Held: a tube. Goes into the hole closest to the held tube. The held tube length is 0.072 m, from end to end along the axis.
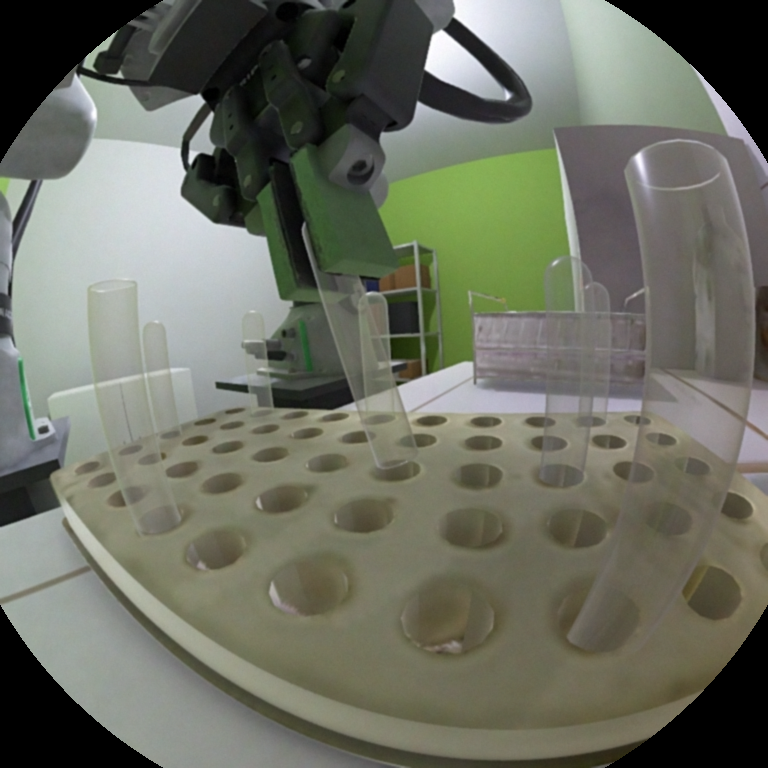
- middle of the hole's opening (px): (397, 469)
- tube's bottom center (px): (398, 460)
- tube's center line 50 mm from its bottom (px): (337, 279)
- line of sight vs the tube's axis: 76°
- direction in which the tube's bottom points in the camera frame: [0.32, 0.95, 0.00]
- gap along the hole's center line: 2.7 mm
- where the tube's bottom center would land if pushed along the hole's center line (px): (398, 469)
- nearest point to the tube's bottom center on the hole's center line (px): (397, 460)
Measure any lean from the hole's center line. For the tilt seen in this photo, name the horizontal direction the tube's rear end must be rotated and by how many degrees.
Right, 15°
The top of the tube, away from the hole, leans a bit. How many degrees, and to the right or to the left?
15° to the left
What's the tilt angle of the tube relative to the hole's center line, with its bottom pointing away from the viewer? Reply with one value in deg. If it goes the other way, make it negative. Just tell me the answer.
-10
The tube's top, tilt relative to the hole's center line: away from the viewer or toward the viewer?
away
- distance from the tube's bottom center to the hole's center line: 0.3 mm
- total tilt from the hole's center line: 18°
